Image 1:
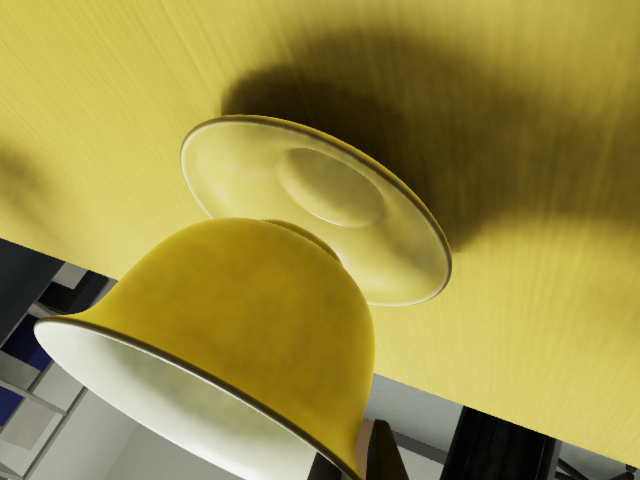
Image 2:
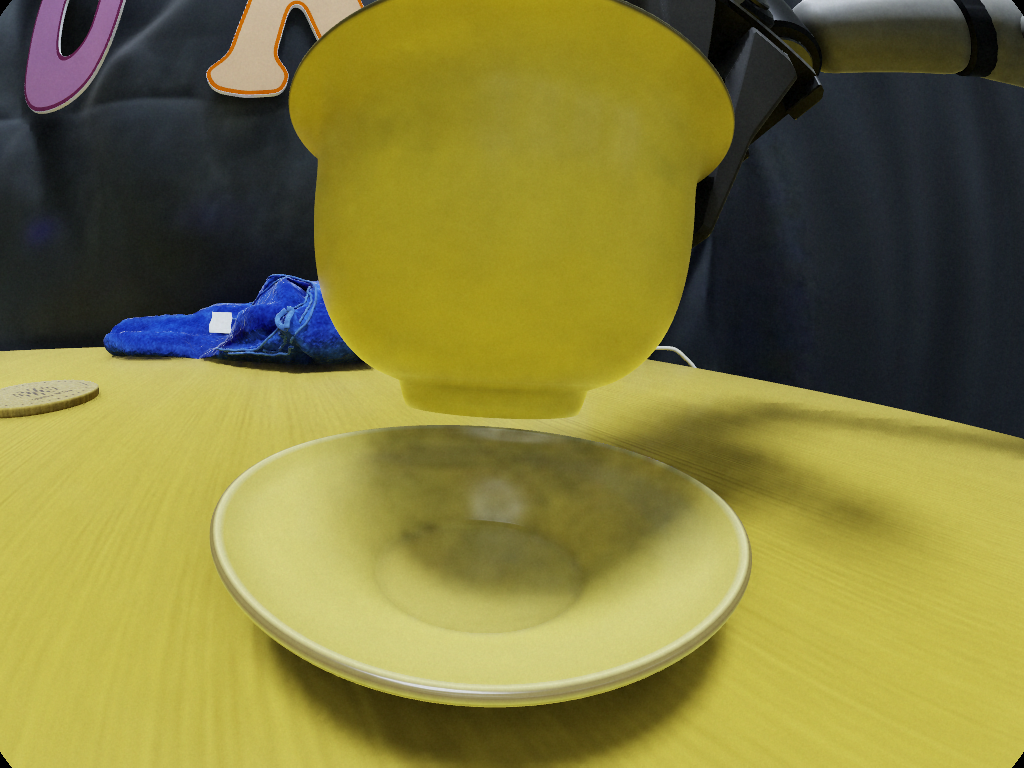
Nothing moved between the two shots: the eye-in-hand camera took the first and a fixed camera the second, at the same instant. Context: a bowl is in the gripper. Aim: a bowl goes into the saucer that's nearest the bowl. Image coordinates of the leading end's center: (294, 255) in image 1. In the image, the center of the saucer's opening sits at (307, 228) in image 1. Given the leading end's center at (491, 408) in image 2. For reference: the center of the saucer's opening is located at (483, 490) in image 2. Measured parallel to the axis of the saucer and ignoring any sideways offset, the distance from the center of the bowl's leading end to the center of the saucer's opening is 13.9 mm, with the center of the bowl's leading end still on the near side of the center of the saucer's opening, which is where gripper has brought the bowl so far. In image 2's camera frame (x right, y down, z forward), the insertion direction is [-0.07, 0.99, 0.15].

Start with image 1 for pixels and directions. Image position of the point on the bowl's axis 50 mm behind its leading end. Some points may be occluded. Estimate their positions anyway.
(212, 406)
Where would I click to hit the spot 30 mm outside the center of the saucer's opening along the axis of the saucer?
(265, 306)
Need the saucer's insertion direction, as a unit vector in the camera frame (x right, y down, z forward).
[0.42, -0.80, 0.44]
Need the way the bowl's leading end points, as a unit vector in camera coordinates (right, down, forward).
[0.39, -0.75, 0.53]
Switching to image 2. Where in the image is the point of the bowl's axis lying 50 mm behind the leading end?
(510, 163)
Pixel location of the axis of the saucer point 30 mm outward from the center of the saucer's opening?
(494, 325)
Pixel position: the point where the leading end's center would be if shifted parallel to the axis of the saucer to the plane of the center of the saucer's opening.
(487, 476)
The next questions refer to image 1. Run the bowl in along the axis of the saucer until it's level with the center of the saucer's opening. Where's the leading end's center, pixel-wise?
(313, 219)
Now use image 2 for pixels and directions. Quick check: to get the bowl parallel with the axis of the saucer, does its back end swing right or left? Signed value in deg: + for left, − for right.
0
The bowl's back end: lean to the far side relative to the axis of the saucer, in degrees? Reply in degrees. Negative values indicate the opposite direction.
6
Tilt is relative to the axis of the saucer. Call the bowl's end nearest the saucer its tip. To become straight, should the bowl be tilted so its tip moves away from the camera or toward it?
It should be tilted so its tip moves away from the camera.
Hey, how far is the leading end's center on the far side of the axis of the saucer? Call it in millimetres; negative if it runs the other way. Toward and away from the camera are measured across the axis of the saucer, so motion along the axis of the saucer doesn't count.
7.5
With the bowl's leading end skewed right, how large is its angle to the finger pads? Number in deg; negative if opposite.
17
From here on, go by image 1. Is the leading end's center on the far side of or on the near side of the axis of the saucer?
Near side
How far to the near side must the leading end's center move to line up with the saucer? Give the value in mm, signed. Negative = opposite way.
-7.5
